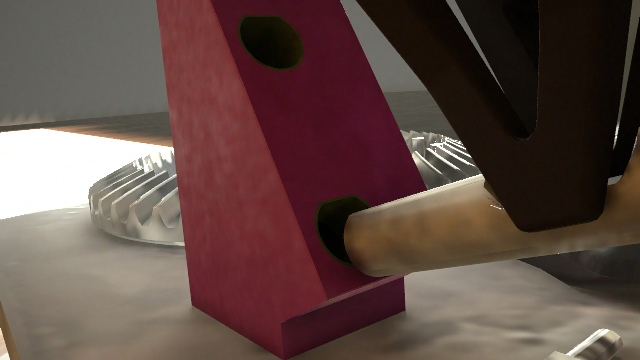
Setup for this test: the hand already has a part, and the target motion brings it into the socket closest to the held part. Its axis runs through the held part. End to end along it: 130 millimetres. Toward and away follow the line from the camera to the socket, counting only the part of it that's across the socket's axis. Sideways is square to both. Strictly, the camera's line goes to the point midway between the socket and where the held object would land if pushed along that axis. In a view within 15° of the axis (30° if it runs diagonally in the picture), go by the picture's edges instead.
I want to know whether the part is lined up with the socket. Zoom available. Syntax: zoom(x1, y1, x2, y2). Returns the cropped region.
zoom(250, 60, 530, 340)
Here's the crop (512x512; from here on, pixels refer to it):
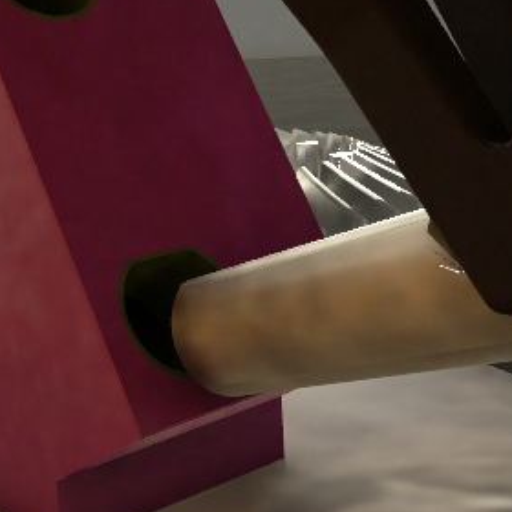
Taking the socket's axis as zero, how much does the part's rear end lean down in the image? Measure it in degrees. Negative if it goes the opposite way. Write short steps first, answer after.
Leading end at [221, 329]
30 mm back along its center line: [362, 298]
If it were straight, that would be at [352, 252]
The difference has a component of 43.7 px down in the image
At about 8.03 px/mm, that's 43.7 / 8.03 = 5.4 mm
Its rear end leans asin(5.4 / 30) = 10° that way, so its leading end points up in the image
Answer: 10
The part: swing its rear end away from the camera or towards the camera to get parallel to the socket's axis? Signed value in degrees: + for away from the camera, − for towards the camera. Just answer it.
5
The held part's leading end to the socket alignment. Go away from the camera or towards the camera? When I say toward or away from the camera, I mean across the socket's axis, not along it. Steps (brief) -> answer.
Leading end at [221, 329], socket at [182, 307]
Gap along the axis ≈ 3.5 mm
Pushed straight in, it lands at [209, 337]
Its miss has a component of 6.7 px away from the camera
Scale that way ≈ 5.11 px/mm
Offset = 6.7 / 5.11 = 1.3 mm
Answer: towards
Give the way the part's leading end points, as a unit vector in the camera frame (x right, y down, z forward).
[-0.51, 0.22, 0.83]
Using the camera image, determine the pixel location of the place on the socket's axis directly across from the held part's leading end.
[195, 299]
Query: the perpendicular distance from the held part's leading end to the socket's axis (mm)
6.0
